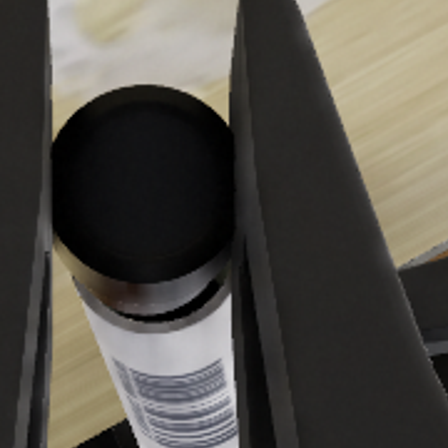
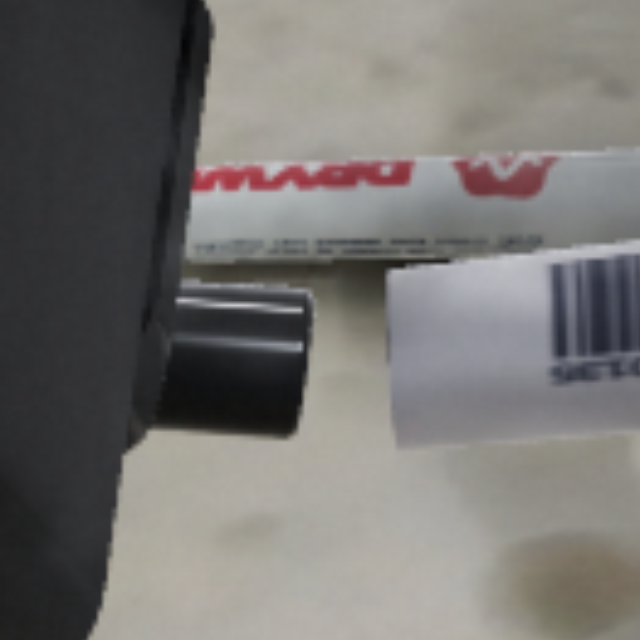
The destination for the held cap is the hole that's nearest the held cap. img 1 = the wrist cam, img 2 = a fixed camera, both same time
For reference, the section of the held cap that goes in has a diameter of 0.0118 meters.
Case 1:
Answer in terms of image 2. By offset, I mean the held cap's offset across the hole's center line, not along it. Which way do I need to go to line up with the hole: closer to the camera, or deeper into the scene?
Deeper into the scene.

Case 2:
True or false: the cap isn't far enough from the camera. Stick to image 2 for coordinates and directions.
True

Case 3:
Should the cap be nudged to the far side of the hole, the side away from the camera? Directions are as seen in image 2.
Yes

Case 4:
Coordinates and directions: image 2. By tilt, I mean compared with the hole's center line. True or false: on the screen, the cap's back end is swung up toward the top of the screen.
True

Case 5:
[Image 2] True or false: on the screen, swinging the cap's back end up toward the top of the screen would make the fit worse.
True

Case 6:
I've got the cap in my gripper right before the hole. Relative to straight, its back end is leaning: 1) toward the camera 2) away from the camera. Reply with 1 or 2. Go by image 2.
1

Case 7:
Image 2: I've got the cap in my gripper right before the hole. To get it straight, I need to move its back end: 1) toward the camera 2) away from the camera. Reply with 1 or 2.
2

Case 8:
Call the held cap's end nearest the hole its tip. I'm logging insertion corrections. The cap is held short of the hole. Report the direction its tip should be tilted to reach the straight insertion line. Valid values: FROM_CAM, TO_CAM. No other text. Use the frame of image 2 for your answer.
TO_CAM
